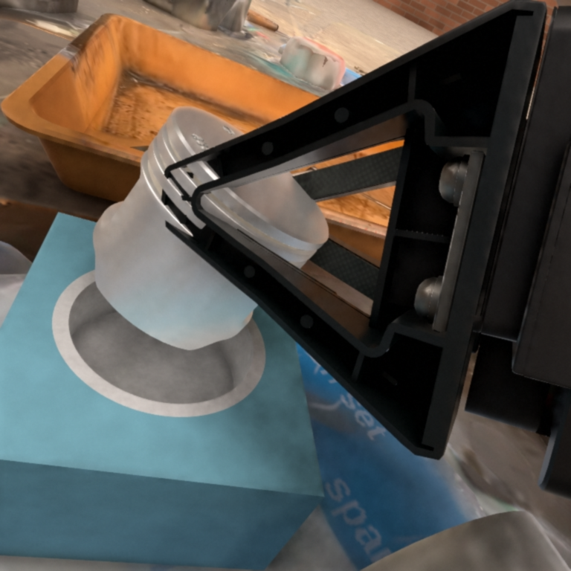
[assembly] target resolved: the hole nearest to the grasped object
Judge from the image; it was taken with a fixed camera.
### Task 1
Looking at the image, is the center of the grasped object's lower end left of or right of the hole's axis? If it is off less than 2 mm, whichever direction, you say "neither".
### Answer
left
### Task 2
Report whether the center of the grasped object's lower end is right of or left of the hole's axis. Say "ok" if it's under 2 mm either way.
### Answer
left
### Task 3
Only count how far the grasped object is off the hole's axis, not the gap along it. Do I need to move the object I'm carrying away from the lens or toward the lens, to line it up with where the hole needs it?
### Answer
I need to move it toward the lens.
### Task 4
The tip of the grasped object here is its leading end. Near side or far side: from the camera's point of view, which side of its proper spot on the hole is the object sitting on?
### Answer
Far side
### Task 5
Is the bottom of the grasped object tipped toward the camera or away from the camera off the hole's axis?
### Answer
toward
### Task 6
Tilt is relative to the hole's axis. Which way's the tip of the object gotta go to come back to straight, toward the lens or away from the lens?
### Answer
Away
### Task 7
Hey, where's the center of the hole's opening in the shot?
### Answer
x=167, y=329
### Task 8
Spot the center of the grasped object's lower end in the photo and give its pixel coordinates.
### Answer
x=167, y=282
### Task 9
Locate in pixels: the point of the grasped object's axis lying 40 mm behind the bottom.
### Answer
x=244, y=187
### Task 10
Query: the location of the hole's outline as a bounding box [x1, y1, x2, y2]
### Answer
[68, 270, 253, 403]
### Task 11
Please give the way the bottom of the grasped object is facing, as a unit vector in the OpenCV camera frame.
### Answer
[-0.64, 0.66, 0.39]
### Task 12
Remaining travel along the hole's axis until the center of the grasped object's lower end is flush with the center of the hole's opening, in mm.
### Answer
10.3 mm
